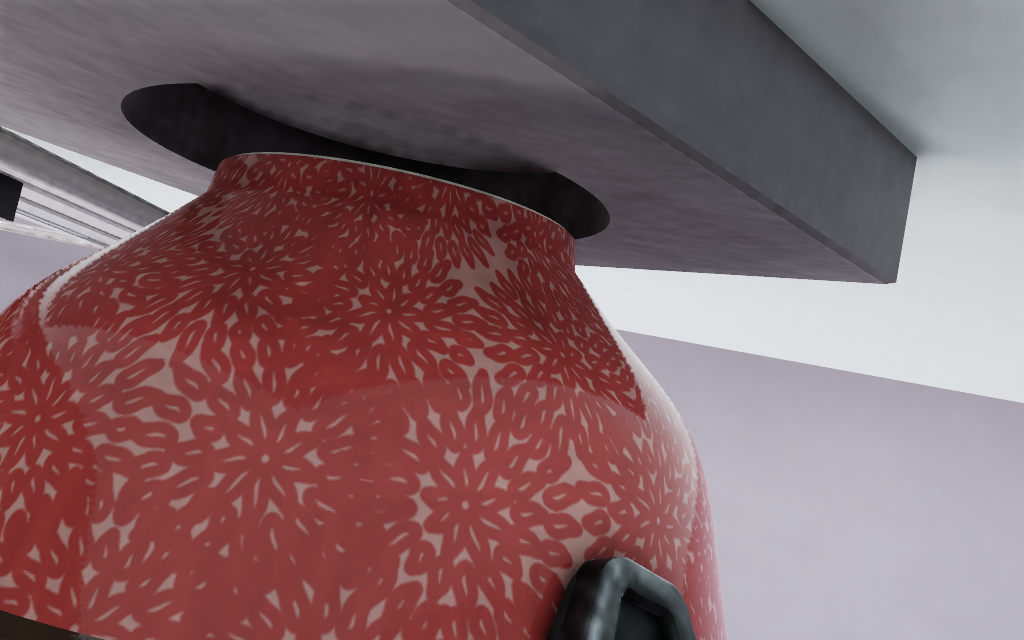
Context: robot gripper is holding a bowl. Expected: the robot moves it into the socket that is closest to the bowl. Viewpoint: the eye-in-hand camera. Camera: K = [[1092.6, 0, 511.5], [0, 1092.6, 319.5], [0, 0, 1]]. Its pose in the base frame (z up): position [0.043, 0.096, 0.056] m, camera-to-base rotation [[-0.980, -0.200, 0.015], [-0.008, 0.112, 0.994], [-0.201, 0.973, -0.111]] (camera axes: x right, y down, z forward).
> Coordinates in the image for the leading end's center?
(399, 206)
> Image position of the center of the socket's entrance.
(371, 175)
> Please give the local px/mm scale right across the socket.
6.7
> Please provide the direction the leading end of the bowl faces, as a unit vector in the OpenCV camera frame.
[0.19, -0.98, 0.10]
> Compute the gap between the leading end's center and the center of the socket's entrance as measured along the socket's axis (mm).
5 mm
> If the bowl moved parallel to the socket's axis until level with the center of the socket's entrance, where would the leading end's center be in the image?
(406, 177)
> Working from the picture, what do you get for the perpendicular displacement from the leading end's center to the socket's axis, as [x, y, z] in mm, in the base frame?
[5.8, 4.1, 0.0]
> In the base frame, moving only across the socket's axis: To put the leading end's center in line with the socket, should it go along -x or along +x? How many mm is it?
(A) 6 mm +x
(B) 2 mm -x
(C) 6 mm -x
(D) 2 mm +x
A
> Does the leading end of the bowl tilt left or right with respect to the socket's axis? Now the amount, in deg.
left, 0.7°
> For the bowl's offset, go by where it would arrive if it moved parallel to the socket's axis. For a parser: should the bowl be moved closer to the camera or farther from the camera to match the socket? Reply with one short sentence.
It should be moved farther from the camera.
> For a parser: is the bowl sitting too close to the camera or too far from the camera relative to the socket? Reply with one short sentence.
It is too close to the camera.
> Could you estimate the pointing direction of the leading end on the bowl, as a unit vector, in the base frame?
[0.01, -0.01, -1.00]
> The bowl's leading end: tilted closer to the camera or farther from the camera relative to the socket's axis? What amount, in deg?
closer, 0.7°
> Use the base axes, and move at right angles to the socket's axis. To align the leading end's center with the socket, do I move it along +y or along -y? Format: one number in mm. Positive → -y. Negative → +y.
-4
